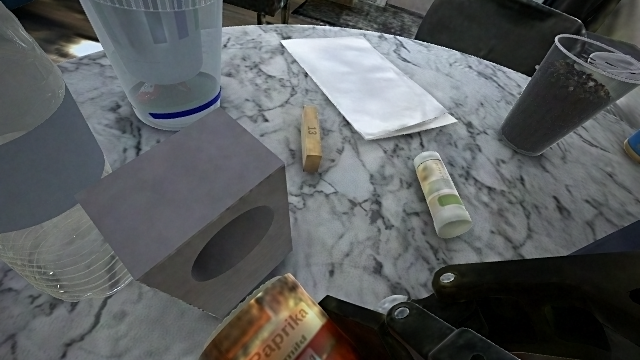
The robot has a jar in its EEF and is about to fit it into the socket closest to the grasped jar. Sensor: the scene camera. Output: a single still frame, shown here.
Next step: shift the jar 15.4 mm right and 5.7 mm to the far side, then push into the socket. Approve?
Not yet. Swing the jar's tail end 3° to the near side, pivoting on its leading end. Then make that move, and slide it straight in.
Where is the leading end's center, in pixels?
(244, 309)
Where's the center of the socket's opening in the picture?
(237, 243)
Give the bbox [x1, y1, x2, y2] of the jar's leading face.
[200, 273, 280, 348]
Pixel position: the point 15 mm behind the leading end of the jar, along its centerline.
(268, 338)
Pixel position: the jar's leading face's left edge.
(202, 349)
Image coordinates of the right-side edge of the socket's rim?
(274, 210)
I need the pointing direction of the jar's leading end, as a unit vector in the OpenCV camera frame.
[-0.71, -0.65, 0.28]
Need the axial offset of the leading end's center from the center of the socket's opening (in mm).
25.8
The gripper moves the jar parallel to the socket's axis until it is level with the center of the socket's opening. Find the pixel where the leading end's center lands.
(205, 264)
